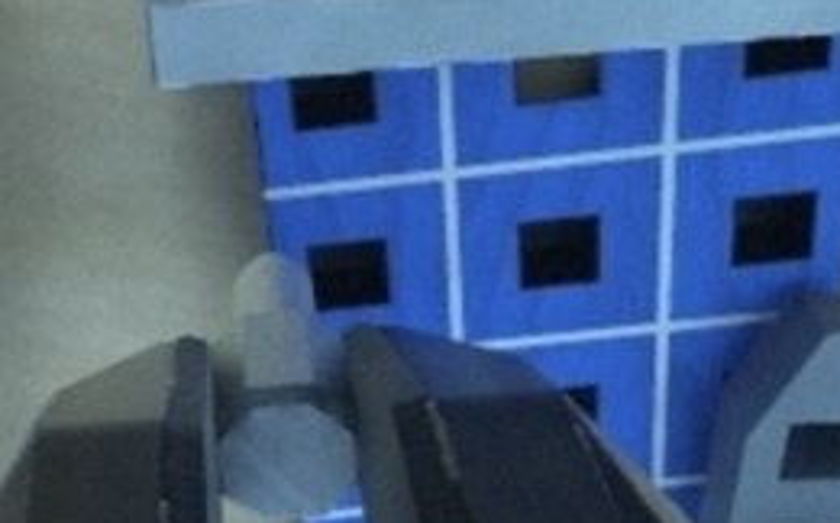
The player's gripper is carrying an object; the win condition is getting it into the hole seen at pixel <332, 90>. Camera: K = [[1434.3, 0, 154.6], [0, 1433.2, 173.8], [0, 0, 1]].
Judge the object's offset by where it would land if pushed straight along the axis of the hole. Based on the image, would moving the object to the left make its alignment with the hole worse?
Yes

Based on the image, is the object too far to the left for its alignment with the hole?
Yes

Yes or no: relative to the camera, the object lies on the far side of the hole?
Yes

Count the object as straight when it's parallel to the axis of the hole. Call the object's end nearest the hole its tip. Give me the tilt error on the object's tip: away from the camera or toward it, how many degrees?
Away from the camera, 5°

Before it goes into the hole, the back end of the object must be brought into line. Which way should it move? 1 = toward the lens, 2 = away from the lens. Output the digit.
2

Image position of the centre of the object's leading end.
[271, 273]

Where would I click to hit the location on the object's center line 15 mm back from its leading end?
[279, 367]

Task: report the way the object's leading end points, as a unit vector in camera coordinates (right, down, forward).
[0.04, -0.41, 0.91]

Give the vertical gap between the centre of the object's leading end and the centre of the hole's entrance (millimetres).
25.9

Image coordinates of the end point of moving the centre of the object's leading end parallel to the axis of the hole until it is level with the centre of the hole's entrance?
[257, 134]
